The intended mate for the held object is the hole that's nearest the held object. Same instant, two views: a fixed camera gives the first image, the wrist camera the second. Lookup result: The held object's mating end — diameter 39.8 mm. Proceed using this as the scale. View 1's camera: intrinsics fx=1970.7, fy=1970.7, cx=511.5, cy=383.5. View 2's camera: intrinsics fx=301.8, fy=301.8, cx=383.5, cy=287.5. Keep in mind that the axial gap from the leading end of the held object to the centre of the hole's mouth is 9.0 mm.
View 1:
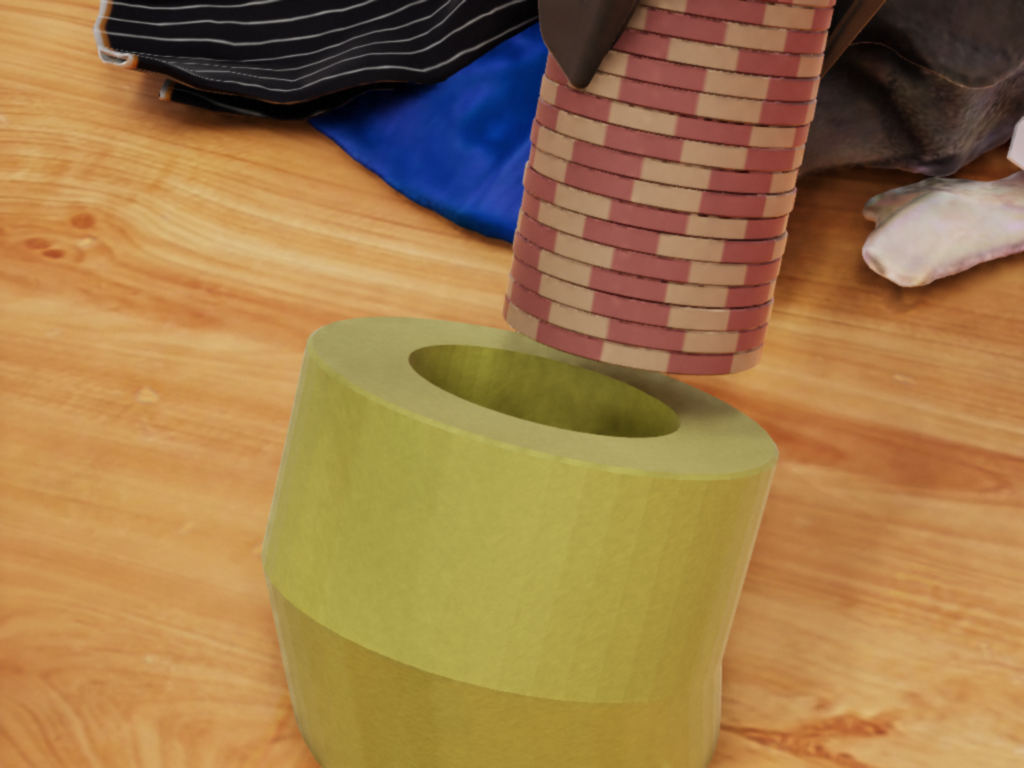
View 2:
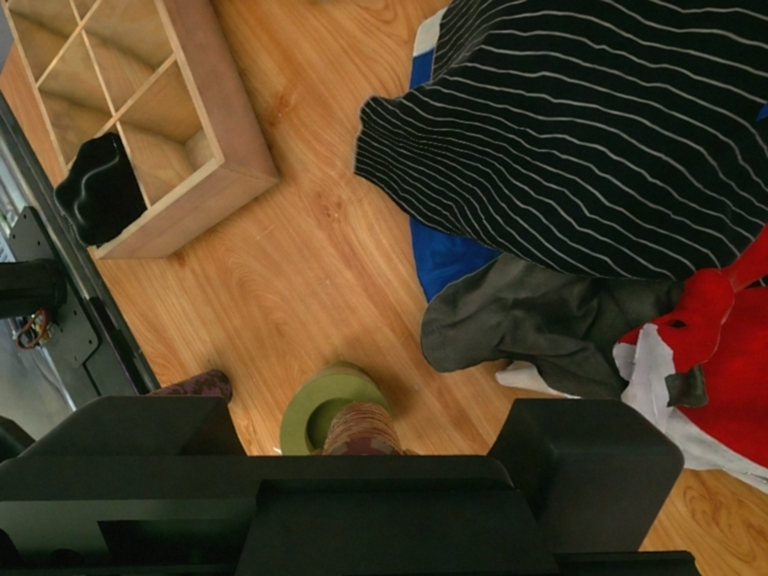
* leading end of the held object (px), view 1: (631,335)
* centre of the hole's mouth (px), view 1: (544,389)
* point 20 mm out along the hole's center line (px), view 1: (577,258)
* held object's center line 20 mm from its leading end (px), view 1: (655,205)
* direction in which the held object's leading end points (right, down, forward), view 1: [-0.16, 0.95, 0.27]
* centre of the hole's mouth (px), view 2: (338,431)
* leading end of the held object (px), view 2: (362,434)
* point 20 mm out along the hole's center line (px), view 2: (338,443)
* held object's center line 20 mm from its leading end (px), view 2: (362,447)
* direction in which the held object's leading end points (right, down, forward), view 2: [-0.08, 0.15, 0.99]
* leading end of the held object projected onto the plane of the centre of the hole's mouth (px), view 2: (360,429)
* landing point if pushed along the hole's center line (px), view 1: (616,392)

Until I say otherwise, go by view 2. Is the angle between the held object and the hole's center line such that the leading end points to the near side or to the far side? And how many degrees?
1.3° to the far side

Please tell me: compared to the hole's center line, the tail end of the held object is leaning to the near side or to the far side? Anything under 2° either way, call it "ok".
ok

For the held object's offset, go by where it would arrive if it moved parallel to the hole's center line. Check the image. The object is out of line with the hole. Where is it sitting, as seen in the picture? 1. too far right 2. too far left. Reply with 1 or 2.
1

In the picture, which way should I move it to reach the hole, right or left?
left

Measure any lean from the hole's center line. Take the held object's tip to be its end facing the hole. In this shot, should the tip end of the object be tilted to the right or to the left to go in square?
It should be tilted to the left.

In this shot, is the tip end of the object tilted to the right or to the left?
It's tilted to the right.
